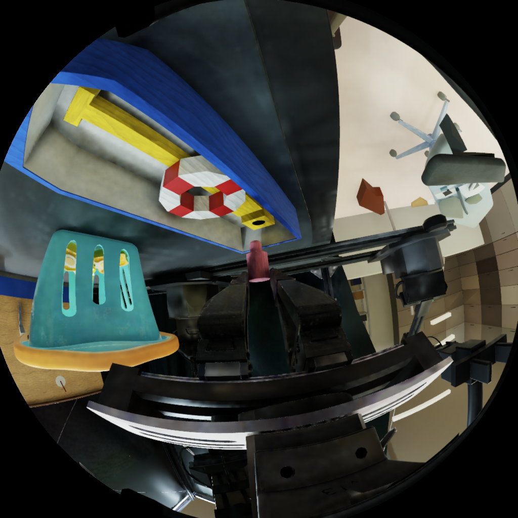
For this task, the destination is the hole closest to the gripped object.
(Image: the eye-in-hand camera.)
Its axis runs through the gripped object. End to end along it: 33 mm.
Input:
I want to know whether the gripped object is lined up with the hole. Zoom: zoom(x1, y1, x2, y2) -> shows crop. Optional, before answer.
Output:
zoom(200, 190, 300, 290)
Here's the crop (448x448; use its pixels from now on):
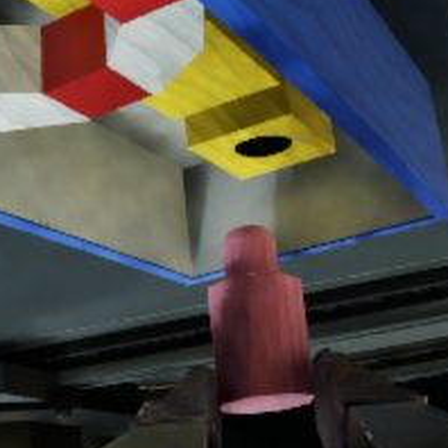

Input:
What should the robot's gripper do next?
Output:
Swing the gripped object's tail end 3° to the far side, pivoting on its leading end. Move the gripped object 5.2 mm right and 0.7 mm to the near side. Then slide it straight in.
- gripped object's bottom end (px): (247, 232)
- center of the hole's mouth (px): (264, 150)
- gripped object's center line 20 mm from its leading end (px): (258, 334)
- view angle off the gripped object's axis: 69°
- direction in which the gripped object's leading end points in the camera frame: [-0.11, -0.96, 0.27]
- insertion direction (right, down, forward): [-0.12, -0.97, 0.22]
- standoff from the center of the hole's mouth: 16.1 mm
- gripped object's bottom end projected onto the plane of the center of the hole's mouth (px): (237, 154)
